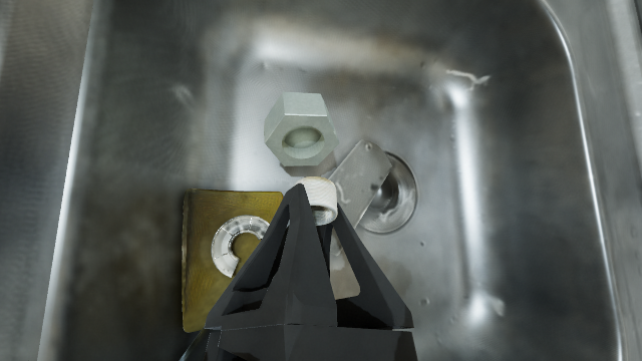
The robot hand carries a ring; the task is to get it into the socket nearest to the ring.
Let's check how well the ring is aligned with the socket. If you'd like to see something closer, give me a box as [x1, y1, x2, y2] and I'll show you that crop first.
[210, 60, 380, 230]
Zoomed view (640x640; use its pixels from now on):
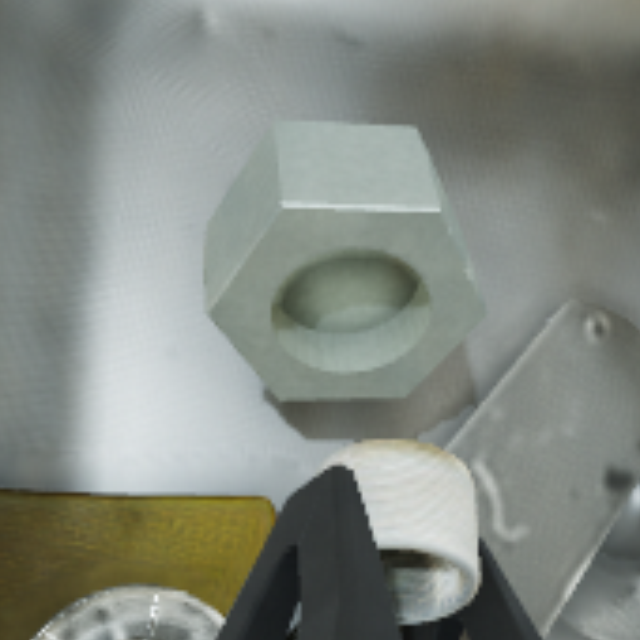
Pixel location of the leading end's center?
(393, 488)
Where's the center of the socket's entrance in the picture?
(352, 315)
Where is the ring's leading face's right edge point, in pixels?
(474, 484)
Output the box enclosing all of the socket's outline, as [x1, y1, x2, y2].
[271, 248, 430, 372]
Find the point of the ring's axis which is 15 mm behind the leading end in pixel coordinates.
(391, 560)
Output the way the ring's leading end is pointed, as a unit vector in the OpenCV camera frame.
[0.00, -0.79, 0.61]
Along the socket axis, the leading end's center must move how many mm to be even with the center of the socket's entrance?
37 mm
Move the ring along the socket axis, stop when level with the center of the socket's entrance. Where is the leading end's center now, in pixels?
(368, 345)
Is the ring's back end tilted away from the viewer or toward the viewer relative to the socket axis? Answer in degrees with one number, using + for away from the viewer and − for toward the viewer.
+1
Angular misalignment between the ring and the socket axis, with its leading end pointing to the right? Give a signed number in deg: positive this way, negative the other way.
+9
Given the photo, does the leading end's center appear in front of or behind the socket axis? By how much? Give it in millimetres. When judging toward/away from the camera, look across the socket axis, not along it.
Behind, 9 mm
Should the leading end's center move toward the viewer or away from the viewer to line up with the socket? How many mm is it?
Toward, 9 mm
